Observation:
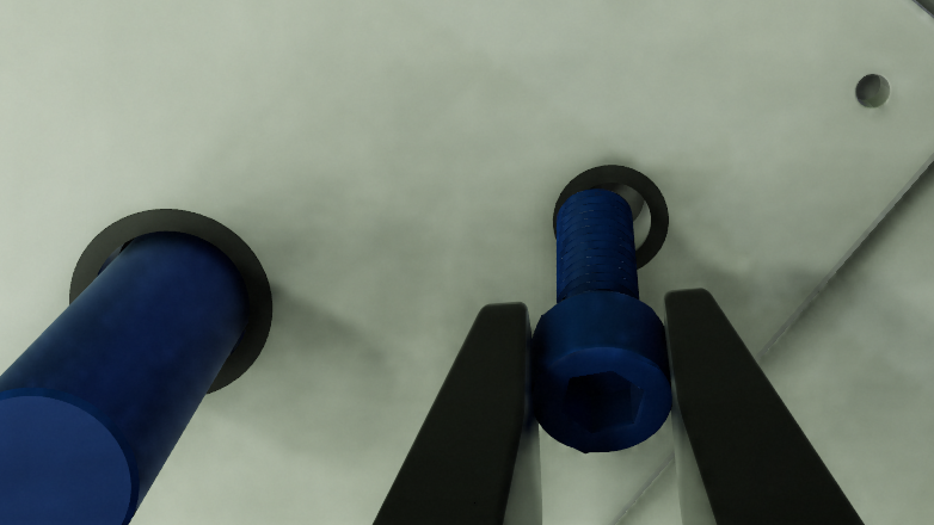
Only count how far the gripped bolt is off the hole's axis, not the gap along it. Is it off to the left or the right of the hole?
left

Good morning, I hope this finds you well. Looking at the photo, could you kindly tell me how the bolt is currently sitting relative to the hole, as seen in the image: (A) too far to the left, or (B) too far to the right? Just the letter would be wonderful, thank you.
A

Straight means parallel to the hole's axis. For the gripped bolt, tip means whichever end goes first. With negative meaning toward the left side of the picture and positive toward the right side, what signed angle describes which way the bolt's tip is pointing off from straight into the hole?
+3°

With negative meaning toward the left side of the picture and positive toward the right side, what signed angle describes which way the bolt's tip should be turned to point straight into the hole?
-3°

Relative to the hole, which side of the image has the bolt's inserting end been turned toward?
Right

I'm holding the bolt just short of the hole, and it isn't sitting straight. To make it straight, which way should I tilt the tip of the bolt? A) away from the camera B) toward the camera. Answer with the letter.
A

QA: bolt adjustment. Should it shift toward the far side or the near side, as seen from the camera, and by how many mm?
Far side, 2.2 mm

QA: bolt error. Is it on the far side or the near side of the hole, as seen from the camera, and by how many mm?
Near side, 2.2 mm

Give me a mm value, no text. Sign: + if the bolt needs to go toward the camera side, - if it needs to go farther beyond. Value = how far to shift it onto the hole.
-2.2
